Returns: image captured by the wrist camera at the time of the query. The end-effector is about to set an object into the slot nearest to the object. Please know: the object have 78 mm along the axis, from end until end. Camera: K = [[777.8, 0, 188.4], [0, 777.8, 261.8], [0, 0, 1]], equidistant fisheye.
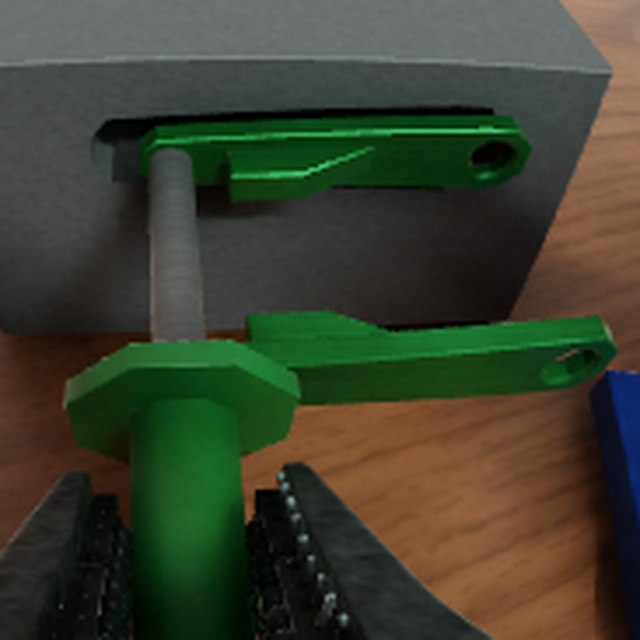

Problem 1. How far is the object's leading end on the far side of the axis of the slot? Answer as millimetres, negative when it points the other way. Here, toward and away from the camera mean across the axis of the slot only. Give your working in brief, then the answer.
Leading end at [340, 144], slot at [304, 149]
Gap along the axis ≈ 1.3 mm
Pushed straight in, it lands at [339, 139]
Its miss has a component of 1.3 px towards the camera
Scale that way ≈ 4.56 px/mm
Offset = 1.3 / 4.56 = 0.3 mm
Answer: -0.3
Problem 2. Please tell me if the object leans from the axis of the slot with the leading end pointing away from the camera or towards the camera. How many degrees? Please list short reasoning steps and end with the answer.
If it were straight, the object would be seen about 40° from end-on
It's seen about 45° from end-on
Its tail end leans 45 - 40 = 5° away from the camera, so its leading end points towards the camera
Answer: towards, 5 degrees
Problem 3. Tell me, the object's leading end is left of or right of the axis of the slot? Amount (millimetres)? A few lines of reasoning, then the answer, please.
Leading end at [340, 144], slot at [304, 149]
Gap along the axis ≈ 1.3 mm
Pushed straight in, it lands at [339, 139]
Its miss has a component of 36.0 px right
Scale that way ≈ 5.92 px/mm
Offset = 36.0 / 5.92 = 6.1 mm
Answer: right, 6.1 mm
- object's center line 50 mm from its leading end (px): [404, 414]
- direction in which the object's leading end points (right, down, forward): [-0.05, -0.78, 0.62]
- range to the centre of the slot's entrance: 13.2 cm
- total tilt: 5 degrees
